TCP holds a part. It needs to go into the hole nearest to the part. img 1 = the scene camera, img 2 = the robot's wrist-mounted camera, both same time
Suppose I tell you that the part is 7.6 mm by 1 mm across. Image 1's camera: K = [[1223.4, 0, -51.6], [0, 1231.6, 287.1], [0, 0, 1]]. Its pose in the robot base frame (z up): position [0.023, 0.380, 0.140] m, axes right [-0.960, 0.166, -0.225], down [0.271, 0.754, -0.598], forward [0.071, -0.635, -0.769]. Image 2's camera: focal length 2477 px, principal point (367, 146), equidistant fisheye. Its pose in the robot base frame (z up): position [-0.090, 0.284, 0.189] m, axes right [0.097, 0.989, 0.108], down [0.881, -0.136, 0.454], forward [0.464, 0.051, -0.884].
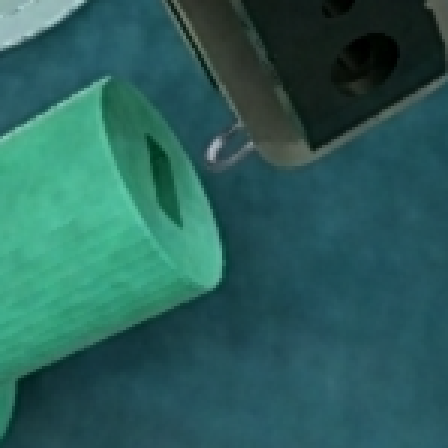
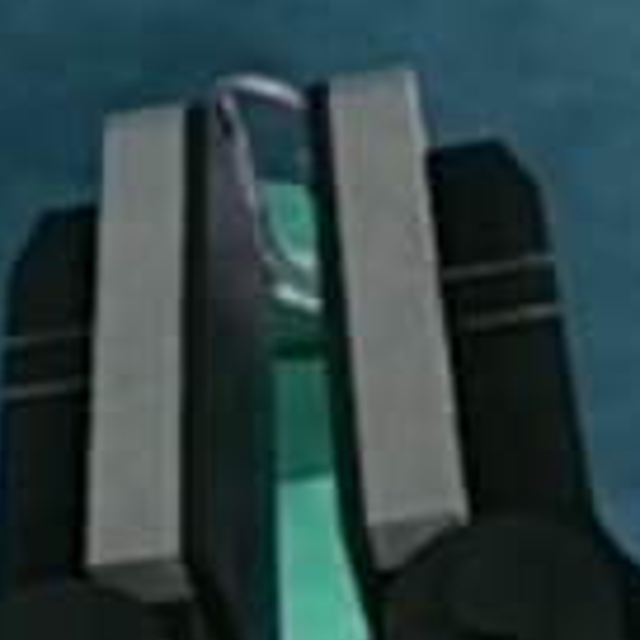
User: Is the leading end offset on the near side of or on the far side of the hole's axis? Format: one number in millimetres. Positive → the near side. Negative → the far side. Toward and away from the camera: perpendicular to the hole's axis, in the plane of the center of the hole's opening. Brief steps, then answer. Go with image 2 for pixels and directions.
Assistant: Image 2: leading end at (322, 309), hole at (264, 327)
Image 1: leading end at (206, 166), hole at (164, 180)
Let g be the gap along the axis, d the offset away from image 2's camera, and s the offset to the right in image 2
s ≈ 4.1 mm
In image 2 it looks 1.6 mm out along the axis: 0.56 g + 0.83 d - 0.02 s = 1.6
In image 1 it looks 4.8 mm out along the axis: 0.96 g + 0.18 d - 0.23 s = 4.8
Solving: g = 6.4 mm, d = -2.3 mm
=> 2.3
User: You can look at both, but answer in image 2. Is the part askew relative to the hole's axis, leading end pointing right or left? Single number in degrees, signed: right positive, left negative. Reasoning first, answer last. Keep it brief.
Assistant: Leading end at (322, 309)
20 mm back along its center line: (272, 156)
If it were straight, that would be at (343, 137)
The difference has a component of 68.0 px left
At about 15.34 px/mm, that's 68.0 / 15.34 = 4.4 mm
Its back end leans asin(4.4 / 20) = 13° that way, so its leading end points right
=> 13
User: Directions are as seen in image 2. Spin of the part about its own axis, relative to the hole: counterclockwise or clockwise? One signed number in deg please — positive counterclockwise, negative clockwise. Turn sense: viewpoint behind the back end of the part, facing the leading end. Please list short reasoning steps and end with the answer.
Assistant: Across its leading end, its midline runs from (283, 302) to (361, 317)
Matched to the hole, that would run from (281, 315) to (363, 303)
So it's rolled about 21° clockwise
=> -21
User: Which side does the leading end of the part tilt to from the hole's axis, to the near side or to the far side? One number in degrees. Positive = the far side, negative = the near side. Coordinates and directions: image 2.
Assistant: 5
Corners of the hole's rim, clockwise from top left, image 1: (144, 129), (169, 155), (184, 233), (158, 207)
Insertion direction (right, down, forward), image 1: [-0.78, 0.40, 0.47]
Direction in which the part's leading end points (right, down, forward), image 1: [-0.72, 0.60, 0.35]
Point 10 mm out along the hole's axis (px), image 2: (270, 249)
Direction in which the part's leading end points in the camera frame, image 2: [0.15, 0.55, 0.82]
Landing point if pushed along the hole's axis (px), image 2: (316, 358)
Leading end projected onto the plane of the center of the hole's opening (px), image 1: (156, 191)
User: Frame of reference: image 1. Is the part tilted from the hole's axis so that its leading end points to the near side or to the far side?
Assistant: Near side
